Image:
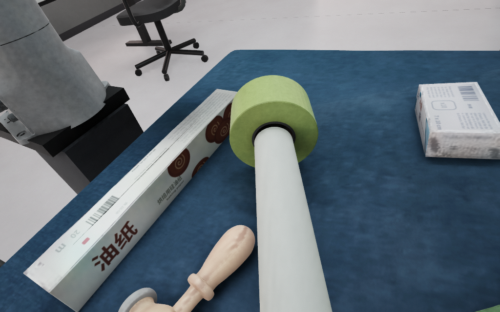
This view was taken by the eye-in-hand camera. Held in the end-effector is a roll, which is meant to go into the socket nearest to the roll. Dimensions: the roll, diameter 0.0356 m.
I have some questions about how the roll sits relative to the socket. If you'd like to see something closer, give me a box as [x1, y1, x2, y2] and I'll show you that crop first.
[170, 60, 370, 260]
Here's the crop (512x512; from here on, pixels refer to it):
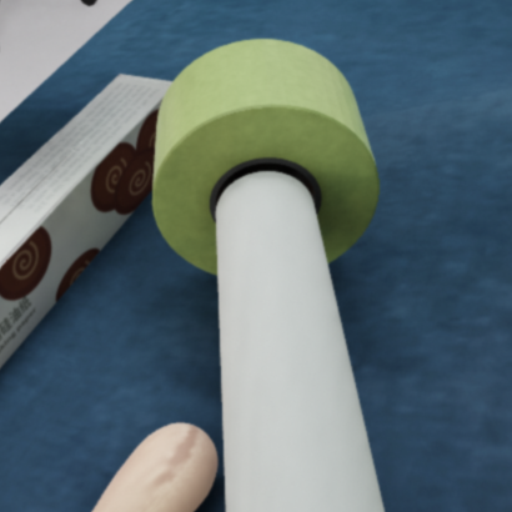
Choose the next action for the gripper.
Swing the roll's back end 6° further from the camera, pivoting on its leading end. Shift the roll 1 mm to the right. Then push it straight in.
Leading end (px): (264, 213)
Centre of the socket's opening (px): (265, 203)
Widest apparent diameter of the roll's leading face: 99 px
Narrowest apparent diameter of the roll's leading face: 81 px
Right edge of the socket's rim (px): (315, 197)
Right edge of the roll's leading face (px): (314, 207)
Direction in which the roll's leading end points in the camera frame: [-0.01, -0.60, 0.80]
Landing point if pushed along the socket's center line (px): (263, 202)
